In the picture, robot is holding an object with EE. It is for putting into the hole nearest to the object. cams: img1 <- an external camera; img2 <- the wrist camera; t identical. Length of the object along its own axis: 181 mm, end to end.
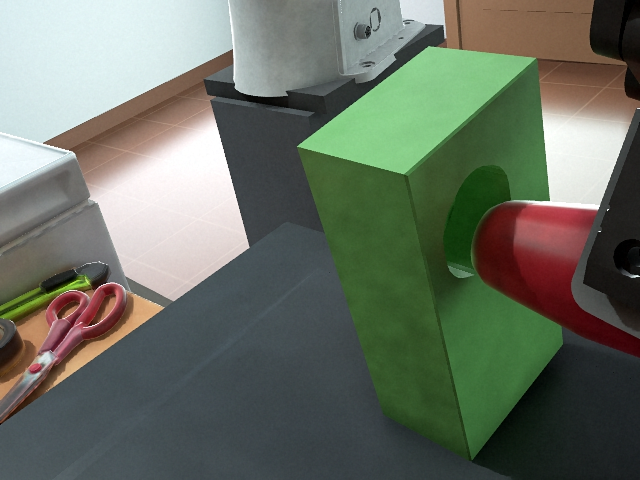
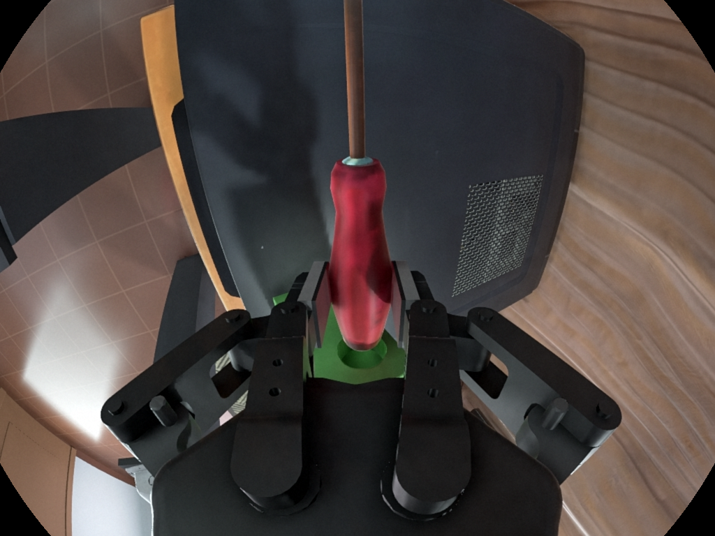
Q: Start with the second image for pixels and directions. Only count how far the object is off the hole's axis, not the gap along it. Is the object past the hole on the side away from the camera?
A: Yes
